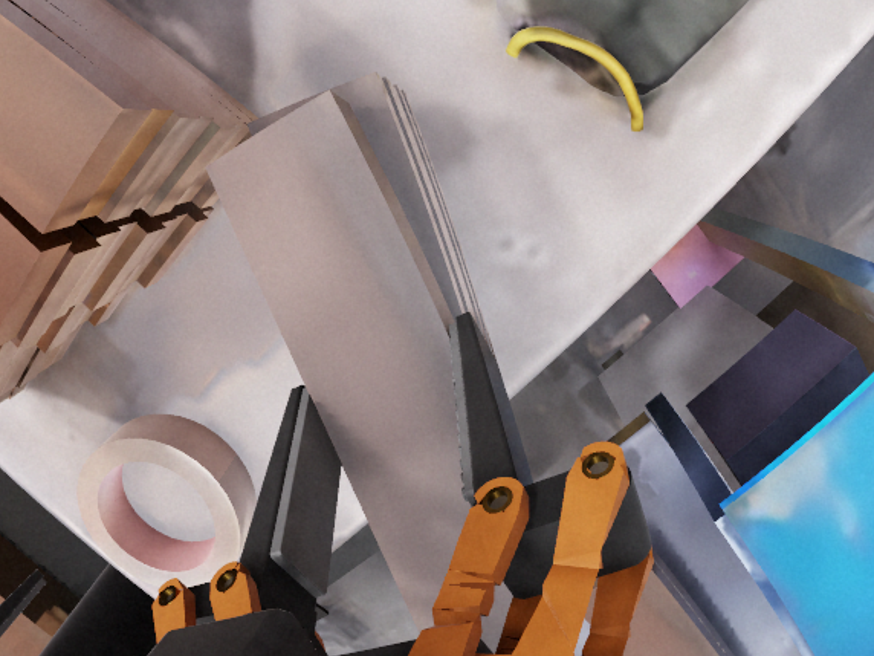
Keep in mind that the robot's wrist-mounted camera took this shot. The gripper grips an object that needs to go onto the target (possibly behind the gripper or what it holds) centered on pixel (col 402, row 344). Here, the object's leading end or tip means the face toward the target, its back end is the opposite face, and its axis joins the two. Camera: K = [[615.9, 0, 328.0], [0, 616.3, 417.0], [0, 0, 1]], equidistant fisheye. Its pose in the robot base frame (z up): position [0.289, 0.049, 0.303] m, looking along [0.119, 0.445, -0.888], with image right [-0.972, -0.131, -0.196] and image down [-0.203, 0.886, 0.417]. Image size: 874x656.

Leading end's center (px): [405, 388]
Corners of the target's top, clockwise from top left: [245, 123], [376, 70], [526, 536], [415, 560]
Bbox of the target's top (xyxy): [245, 70, 526, 560]
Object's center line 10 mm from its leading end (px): [397, 395]
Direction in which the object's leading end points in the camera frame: [0.35, -0.25, 0.90]
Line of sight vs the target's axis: 18.6 degrees
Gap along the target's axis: 22 mm
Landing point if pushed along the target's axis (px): [410, 363]
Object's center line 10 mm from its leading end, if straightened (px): [402, 400]
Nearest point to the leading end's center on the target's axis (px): [396, 366]
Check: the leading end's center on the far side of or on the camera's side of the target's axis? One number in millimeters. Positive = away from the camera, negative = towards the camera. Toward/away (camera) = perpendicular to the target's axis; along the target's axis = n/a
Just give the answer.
6
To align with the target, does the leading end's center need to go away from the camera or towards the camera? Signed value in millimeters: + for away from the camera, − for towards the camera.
-6
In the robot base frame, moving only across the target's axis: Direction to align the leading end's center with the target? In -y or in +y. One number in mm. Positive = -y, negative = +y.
6
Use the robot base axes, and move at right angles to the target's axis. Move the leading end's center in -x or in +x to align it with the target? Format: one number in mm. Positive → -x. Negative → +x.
-4
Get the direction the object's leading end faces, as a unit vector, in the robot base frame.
[-0.18, 0.14, -0.97]
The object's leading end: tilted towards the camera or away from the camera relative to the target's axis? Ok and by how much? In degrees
7.6 degrees away
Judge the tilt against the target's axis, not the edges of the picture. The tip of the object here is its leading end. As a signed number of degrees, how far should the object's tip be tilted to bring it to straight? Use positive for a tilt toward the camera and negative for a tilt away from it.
+7.6°
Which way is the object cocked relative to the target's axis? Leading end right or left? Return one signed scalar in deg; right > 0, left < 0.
10.7
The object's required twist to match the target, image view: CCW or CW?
CW
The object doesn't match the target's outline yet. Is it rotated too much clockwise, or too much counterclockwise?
It's rotated too much counterclockwise.
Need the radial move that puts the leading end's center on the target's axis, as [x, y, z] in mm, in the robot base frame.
[4.1, -6.3, 0.0]
